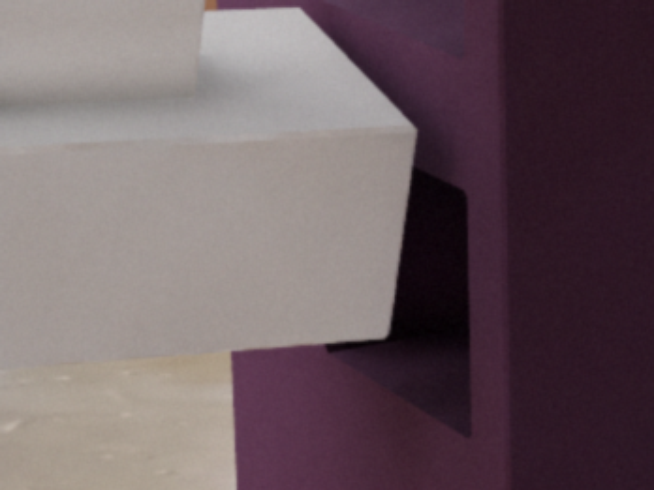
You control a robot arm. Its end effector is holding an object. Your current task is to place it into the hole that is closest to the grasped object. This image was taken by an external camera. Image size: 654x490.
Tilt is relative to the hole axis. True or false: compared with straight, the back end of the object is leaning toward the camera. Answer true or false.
false
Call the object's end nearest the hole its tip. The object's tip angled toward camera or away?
toward
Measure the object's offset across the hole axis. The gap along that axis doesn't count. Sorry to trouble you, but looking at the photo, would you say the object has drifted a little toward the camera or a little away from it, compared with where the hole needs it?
toward
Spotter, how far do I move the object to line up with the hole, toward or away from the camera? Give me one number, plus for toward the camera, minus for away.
-1.8 mm
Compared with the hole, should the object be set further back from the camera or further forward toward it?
Further back
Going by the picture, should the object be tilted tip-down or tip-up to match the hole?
tip-up
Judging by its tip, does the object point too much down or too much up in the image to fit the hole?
down
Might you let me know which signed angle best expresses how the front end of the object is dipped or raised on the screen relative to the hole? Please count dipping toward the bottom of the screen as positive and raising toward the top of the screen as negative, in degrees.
+5°
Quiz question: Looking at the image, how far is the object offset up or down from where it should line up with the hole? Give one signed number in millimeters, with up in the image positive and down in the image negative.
+17.2 mm
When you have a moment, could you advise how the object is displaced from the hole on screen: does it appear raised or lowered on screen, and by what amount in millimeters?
Raised, 17.2 mm
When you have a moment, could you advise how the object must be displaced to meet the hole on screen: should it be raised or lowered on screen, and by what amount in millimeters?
Lowered, 17.2 mm
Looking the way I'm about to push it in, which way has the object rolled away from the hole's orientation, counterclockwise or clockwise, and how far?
Clockwise, 11°.
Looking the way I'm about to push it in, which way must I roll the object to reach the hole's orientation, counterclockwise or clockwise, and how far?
Counterclockwise, 11°.
